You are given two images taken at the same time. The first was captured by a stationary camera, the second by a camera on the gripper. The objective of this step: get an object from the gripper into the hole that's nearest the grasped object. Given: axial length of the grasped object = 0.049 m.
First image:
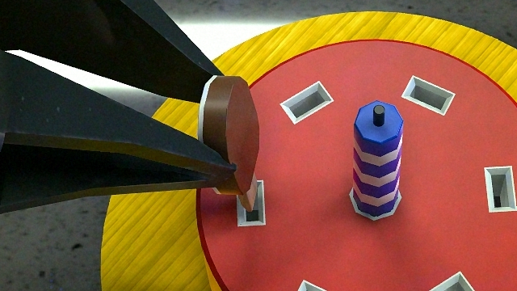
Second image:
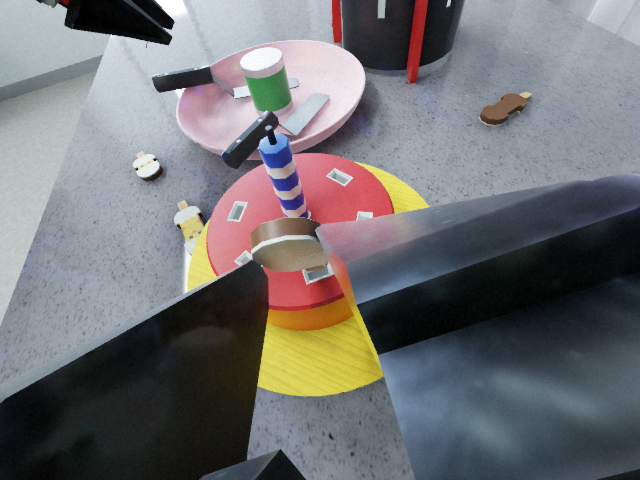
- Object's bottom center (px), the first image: (252, 201)
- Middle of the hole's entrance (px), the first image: (250, 203)
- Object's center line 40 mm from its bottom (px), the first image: (223, 116)
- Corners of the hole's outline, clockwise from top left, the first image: (239, 184), (259, 183), (261, 221), (241, 222)
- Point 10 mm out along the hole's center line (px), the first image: (248, 189)
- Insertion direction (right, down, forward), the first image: [0.04, 0.41, 0.91]
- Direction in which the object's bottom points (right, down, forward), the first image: [0.19, 0.59, 0.78]
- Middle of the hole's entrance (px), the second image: (318, 272)
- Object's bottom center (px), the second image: (318, 268)
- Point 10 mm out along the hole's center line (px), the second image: (315, 262)
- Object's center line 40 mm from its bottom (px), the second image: (284, 240)
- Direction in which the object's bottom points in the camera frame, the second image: [0.28, 0.33, 0.90]
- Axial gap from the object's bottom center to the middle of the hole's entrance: 2.7 mm
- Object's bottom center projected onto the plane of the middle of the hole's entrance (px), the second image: (318, 270)
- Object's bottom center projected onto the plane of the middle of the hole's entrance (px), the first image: (252, 204)
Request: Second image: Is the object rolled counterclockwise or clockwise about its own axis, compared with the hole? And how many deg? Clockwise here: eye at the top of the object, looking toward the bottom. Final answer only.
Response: Clockwise, 12°
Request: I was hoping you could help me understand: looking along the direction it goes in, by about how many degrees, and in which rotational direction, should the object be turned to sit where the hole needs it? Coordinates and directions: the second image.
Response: 12° counterclockwise
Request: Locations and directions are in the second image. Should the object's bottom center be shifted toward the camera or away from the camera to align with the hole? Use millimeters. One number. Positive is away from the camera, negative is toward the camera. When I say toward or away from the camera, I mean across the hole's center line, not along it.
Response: -0.6
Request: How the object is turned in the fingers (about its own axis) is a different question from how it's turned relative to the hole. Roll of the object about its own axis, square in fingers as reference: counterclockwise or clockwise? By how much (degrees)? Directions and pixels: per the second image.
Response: Clockwise, 10°
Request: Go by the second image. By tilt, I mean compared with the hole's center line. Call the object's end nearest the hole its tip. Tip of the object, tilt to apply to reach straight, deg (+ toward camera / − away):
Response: 9°
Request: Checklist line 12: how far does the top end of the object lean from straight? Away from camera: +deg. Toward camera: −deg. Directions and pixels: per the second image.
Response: -9°
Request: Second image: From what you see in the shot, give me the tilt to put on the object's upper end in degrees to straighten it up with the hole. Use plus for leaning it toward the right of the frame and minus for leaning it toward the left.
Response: 12°
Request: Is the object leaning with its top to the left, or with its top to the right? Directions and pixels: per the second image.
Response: Top to the left
